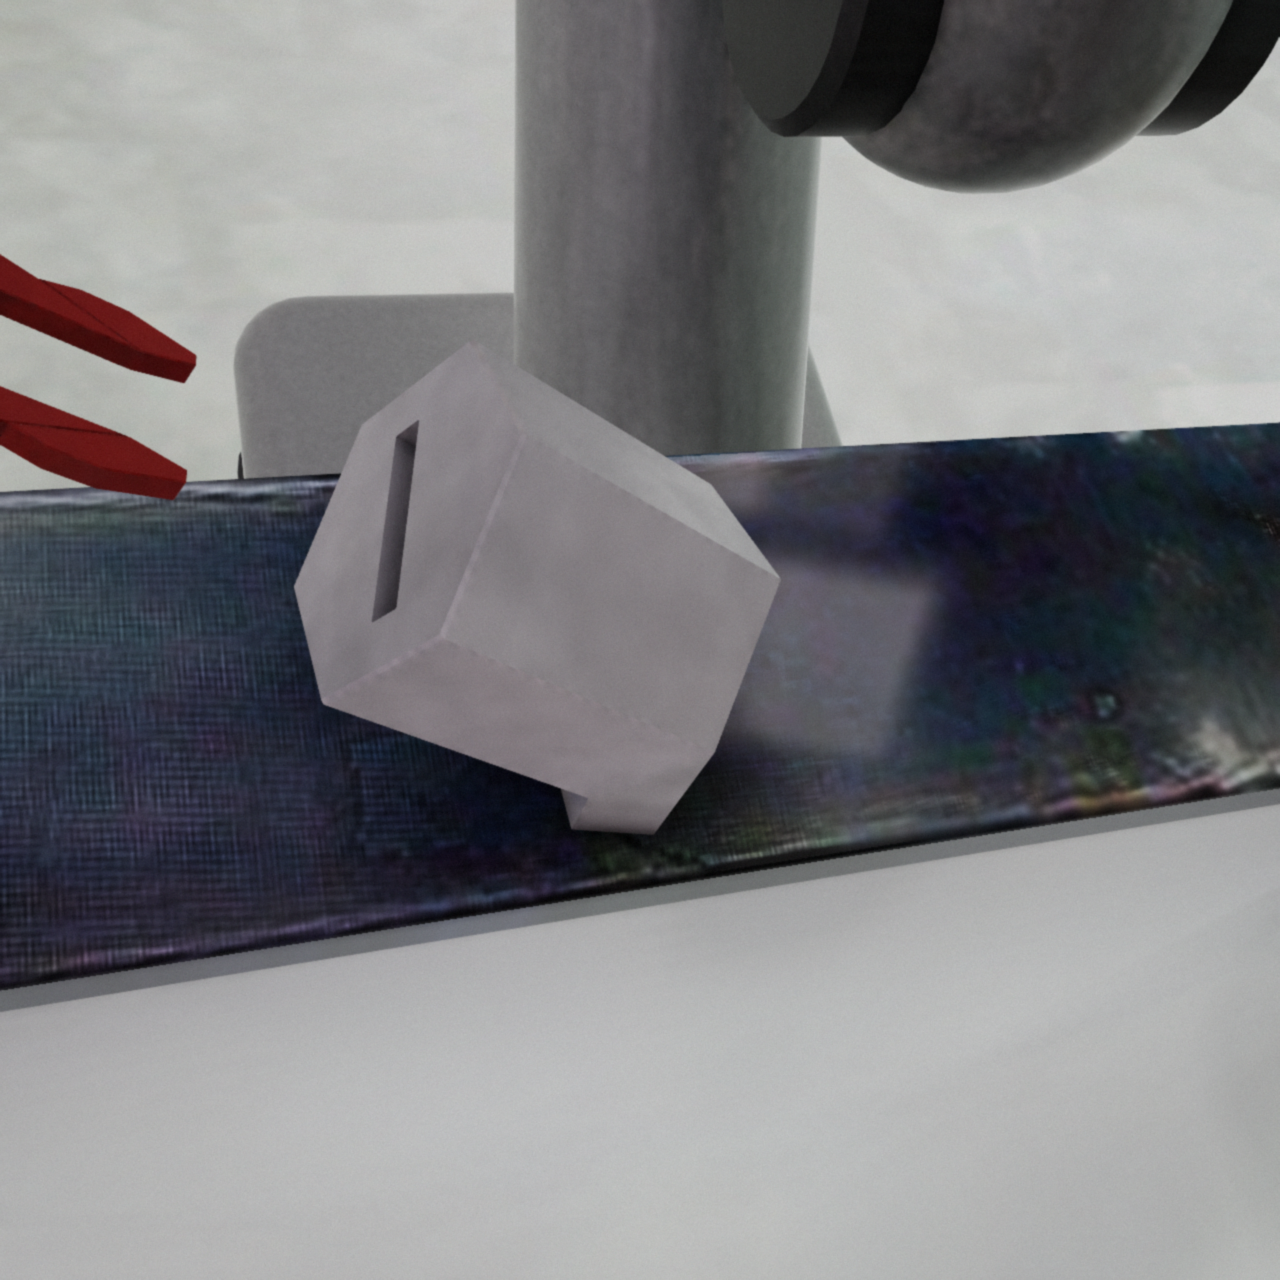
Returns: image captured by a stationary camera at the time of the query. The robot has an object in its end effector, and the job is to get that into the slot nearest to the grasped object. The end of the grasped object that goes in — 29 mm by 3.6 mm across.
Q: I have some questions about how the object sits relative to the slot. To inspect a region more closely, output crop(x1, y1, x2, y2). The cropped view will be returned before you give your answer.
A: crop(0, 160, 670, 830)
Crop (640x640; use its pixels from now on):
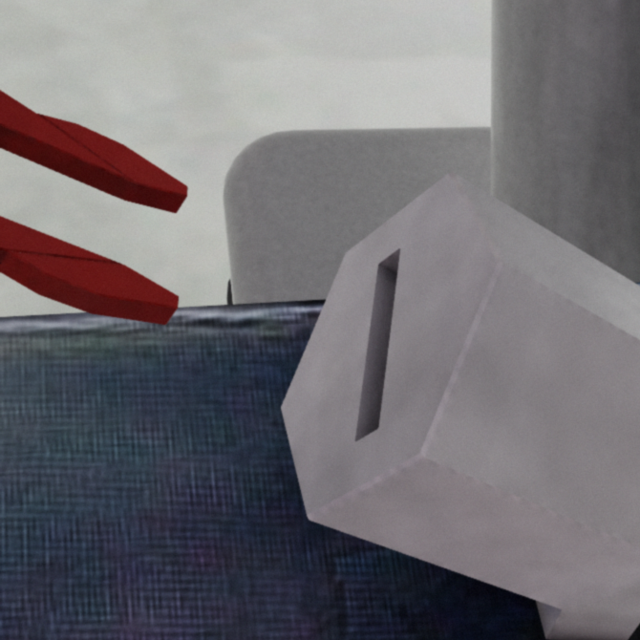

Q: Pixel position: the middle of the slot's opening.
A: x=378, y=341

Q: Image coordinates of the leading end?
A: x=177, y=253

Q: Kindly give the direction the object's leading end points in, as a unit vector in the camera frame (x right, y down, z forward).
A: [0.76, 0.30, 0.58]

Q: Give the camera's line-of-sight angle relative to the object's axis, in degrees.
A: 76°

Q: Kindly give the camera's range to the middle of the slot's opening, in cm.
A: 17.9 cm

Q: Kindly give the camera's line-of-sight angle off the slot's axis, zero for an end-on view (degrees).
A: 64°

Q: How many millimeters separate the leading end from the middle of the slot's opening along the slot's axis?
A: 31.0 mm

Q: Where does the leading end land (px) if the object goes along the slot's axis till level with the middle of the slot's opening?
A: x=376, y=347

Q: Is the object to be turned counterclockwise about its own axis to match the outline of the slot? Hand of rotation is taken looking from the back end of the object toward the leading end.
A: No

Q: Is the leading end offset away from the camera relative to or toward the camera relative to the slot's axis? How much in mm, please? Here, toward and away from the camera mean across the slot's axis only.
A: Toward, 0.4 mm

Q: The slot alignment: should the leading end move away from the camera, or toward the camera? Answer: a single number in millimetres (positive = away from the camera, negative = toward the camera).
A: 0.4

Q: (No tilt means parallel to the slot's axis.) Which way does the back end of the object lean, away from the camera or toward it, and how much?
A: Away from the camera, 2 degrees.

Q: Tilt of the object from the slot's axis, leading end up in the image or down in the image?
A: Up

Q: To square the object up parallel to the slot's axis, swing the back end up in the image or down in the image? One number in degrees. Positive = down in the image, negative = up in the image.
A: -3

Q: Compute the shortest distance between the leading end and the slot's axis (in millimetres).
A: 0.9 mm
